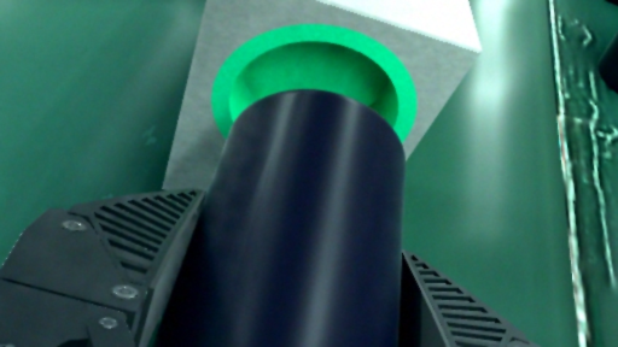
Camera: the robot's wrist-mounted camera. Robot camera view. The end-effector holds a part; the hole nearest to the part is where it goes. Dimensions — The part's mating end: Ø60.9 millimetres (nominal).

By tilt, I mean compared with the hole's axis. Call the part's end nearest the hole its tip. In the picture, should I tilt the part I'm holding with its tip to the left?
Yes
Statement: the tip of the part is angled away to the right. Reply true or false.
true
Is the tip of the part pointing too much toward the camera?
No
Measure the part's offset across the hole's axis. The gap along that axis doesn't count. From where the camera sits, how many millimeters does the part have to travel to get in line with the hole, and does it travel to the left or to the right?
1.3 mm, to the left
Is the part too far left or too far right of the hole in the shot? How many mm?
Right, 1.3 mm
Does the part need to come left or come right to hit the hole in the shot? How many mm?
Left, 1.3 mm
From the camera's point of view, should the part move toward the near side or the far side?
Toward the far side.
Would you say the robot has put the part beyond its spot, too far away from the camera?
No
